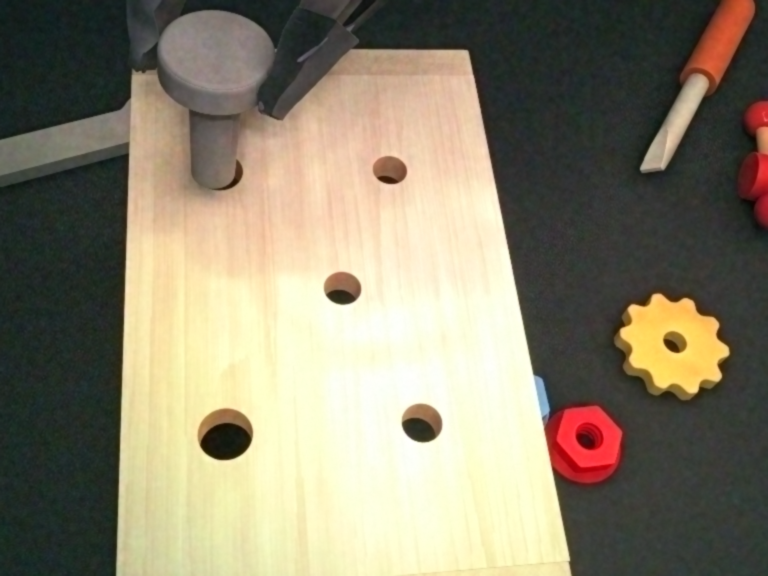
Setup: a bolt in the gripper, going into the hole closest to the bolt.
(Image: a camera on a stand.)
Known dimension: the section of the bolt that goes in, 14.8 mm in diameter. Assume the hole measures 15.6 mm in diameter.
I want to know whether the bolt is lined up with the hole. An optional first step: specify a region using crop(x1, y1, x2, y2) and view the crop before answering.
crop(120, 60, 330, 270)
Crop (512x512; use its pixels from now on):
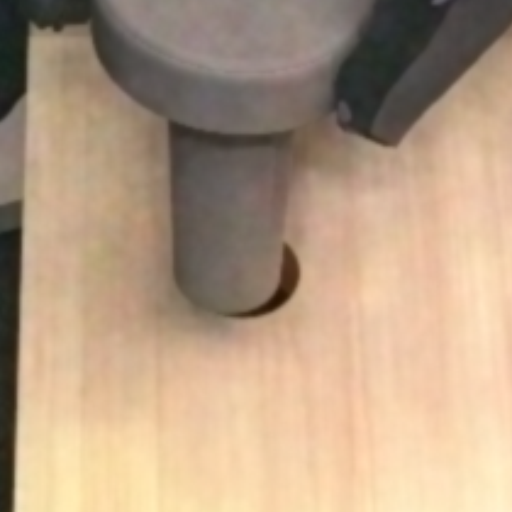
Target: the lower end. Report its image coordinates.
x=226, y=274
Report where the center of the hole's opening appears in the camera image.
x=243, y=271
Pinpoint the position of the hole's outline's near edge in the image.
x=246, y=318
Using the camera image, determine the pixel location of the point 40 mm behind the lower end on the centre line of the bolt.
x=234, y=62
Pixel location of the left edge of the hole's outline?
x=186, y=274
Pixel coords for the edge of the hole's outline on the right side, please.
x=299, y=269
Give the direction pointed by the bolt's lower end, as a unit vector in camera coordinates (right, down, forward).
[-0.17, 0.55, 0.82]
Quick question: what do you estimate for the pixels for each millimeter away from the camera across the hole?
5.8
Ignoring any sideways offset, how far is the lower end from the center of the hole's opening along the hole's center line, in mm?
4.4 mm
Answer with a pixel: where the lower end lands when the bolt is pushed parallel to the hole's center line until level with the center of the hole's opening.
x=228, y=293
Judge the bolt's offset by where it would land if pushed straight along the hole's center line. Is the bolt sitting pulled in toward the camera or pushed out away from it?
Pulled in toward the camera, 3.6 mm.
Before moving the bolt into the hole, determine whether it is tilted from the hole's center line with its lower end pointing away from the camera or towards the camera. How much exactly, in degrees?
Towards, 4°
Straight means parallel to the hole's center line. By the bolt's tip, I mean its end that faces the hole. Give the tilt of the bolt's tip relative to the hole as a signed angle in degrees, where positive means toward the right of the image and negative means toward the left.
-4°
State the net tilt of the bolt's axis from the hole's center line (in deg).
6°
